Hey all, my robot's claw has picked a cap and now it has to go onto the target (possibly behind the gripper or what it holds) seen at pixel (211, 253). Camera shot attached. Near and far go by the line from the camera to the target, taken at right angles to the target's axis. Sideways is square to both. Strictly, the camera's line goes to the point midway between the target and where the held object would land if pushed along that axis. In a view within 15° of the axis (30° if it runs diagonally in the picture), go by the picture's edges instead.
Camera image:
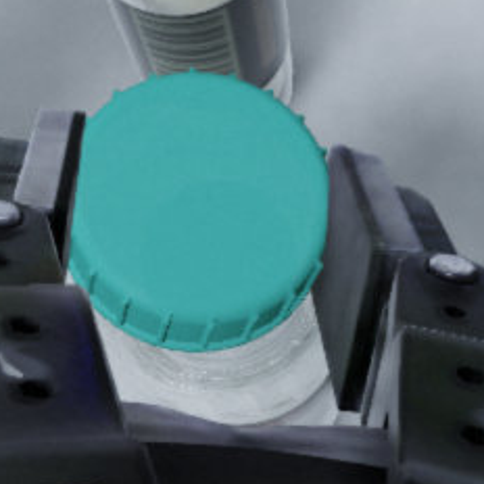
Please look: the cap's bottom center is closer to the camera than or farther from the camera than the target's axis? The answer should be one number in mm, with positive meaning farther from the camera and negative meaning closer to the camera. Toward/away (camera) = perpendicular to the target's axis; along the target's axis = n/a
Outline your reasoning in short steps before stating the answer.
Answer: Bottom at (193, 217), target at (211, 253)
Gap along the axis ≈ 19.3 mm
Pushed straight on, it lands at (208, 252)
Its miss has a component of 2.4 px farther from the camera
Scale that way ≈ 5.85 px/mm
Offset = 2.4 / 5.85 = 0.4 mm
Final answer: 0.4
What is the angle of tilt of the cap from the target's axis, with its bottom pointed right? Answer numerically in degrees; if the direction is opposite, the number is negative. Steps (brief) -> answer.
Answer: Bottom at (193, 217)
10 mm back along its center line: (201, 192)
If it were straight, that would be at (184, 196)
The difference has a component of 17.6 px right
At about 7.1 px/mm, that's 17.6 / 7.1 = 2.5 mm
Its back end leans asin(2.5 / 10) = 14° that way, so its bottom points left
Final answer: -14
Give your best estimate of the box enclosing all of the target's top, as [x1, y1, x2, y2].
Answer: [72, 121, 353, 399]
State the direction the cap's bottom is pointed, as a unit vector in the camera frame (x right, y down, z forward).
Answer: [-0.14, 0.44, 0.89]
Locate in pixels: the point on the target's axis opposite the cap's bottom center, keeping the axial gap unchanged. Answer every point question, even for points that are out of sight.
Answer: (196, 219)
